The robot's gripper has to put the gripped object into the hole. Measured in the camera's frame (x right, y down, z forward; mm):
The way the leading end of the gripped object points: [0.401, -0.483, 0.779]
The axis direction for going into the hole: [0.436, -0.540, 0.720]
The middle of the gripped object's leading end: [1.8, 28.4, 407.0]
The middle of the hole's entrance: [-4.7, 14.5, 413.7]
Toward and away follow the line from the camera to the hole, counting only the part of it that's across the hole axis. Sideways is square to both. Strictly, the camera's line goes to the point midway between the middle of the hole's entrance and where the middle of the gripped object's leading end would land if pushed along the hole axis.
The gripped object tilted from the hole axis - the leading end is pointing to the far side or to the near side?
far side
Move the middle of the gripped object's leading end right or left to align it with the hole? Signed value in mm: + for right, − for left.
-14
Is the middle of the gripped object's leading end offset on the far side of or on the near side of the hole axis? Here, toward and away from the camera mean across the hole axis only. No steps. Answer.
far side
